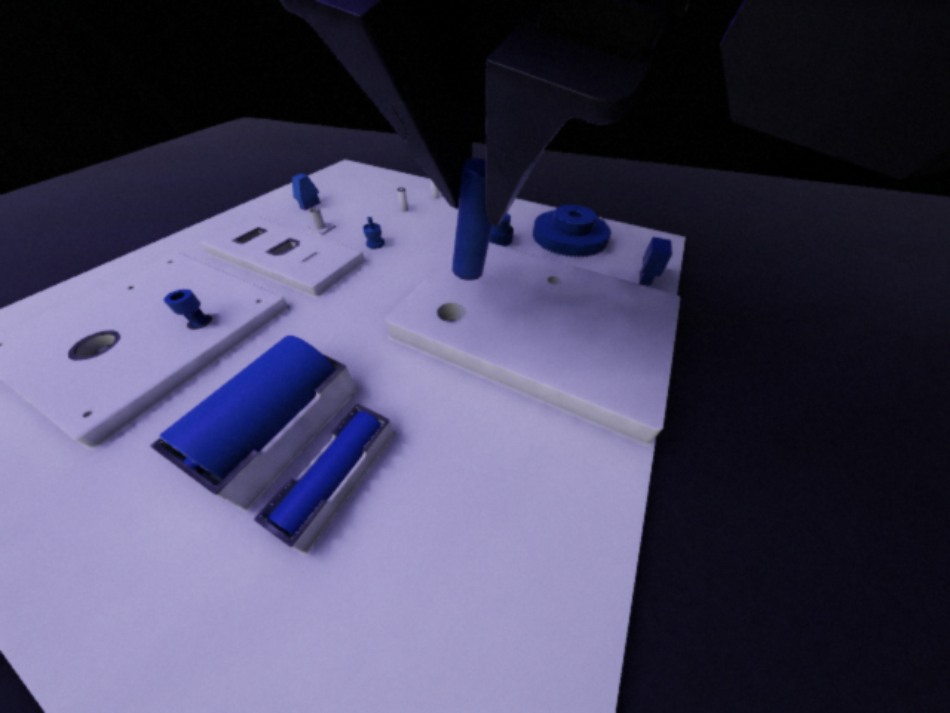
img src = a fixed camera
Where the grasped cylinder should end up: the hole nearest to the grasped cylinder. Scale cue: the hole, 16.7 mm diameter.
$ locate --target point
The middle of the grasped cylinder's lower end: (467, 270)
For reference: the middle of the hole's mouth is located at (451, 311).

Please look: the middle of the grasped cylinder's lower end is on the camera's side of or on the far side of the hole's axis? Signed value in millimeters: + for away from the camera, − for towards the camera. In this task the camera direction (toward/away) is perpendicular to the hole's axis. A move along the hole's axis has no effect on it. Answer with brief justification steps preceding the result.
Lower end at (467, 270), hole at (451, 311)
Gap along the axis ≈ 28.4 mm
Pushed straight in, it lands at (467, 312)
Its miss has a component of 1.4 px towards the camera
Scale that way ≈ 1.14 px/mm
Offset = 1.4 / 1.14 = 1.2 mm
Answer: -1.2
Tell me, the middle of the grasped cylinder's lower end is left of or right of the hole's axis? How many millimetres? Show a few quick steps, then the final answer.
Lower end at (467, 270), hole at (451, 311)
Gap along the axis ≈ 28.4 mm
Pushed straight in, it lands at (467, 312)
Its miss has a component of 15.9 px right
Scale that way ≈ 1.72 px/mm
Offset = 15.9 / 1.72 = 9.2 mm
Answer: right, 9.2 mm
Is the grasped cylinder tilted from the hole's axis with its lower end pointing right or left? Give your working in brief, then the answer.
Lower end at (467, 270)
30 mm back along its center line: (476, 214)
If it were straight, that would be at (466, 212)
The difference has a component of 9.1 px right
At about 2.27 px/mm, that's 9.1 / 2.27 = 4.0 mm
Its back end leans asin(4.0 / 30) = 8° that way, so its lower end points left
Answer: left
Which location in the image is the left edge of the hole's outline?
(437, 312)
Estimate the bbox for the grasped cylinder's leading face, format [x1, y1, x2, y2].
[451, 261, 482, 281]
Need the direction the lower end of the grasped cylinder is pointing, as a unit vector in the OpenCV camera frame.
[-0.15, 0.61, 0.78]
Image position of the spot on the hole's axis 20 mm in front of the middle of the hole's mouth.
(450, 283)
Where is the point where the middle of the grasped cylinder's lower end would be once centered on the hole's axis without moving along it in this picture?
(449, 269)
